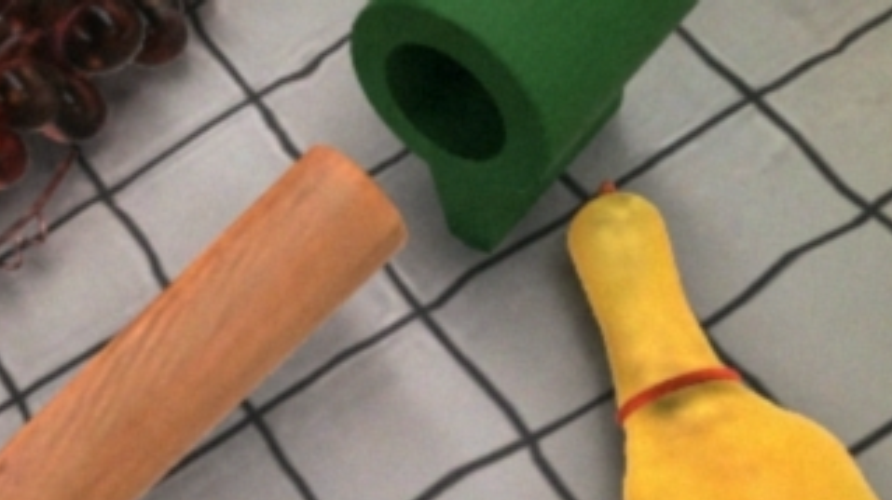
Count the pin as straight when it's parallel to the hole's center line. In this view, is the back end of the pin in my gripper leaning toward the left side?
Yes

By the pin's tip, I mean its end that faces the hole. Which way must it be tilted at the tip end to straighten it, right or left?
left

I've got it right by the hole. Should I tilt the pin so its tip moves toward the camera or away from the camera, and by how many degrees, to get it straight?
Tip away from the camera, 9°
